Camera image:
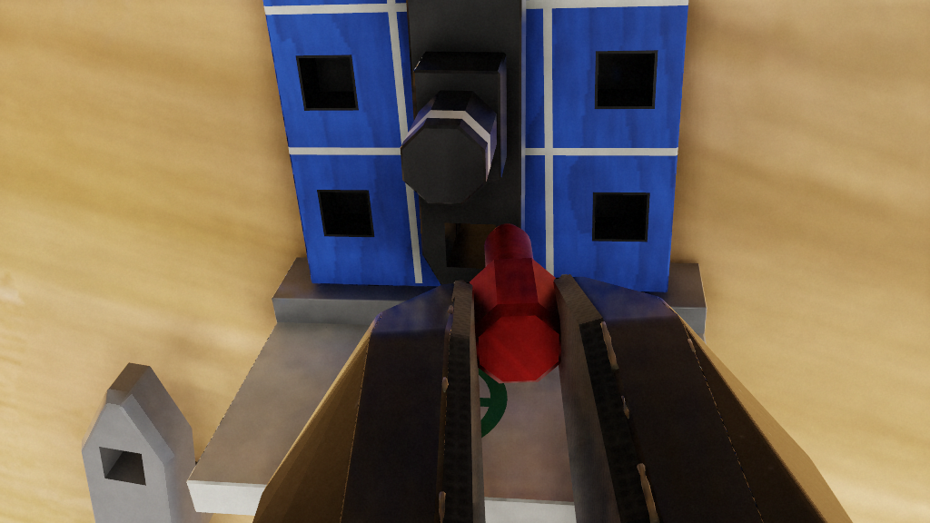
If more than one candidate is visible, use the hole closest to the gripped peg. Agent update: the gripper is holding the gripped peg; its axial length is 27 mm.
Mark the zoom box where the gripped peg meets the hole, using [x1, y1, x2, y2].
[380, 110, 630, 360]
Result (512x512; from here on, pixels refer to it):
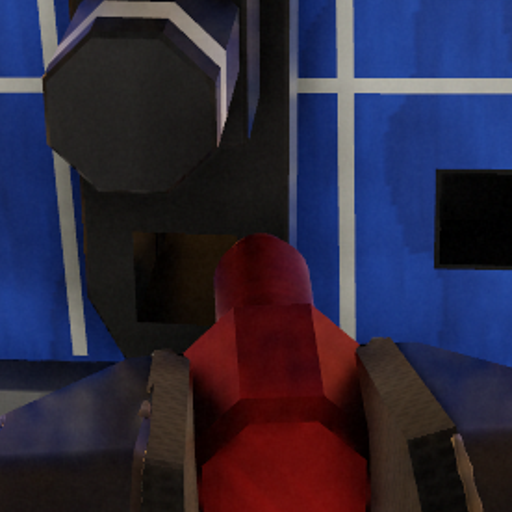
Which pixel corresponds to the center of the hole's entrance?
[186, 279]
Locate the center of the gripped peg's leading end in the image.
[259, 258]
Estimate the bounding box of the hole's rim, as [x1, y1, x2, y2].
[131, 231, 238, 327]
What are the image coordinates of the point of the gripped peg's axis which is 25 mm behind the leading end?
[282, 470]
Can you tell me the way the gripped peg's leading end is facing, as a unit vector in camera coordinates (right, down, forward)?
[-0.01, -0.50, 0.87]
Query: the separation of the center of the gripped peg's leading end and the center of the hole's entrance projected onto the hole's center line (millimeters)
5.6 mm
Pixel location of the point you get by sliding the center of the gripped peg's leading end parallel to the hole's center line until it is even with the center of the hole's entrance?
[267, 220]
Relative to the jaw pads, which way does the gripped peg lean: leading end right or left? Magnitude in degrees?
0 deg
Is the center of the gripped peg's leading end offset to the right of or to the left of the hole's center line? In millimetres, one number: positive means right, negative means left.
4.7
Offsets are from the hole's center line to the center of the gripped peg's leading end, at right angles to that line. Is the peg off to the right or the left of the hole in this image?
The right
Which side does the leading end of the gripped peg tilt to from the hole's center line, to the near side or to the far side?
far side
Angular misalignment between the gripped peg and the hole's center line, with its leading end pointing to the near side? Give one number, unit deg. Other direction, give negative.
-3
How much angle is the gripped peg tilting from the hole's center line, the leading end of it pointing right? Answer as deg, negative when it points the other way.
-8
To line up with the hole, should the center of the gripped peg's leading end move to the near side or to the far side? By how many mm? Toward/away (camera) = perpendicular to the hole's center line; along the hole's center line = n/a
far side, 6.3 mm
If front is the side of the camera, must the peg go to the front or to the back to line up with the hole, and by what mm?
To the back, 6.3 mm.
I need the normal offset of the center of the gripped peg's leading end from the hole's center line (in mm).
7.9 mm
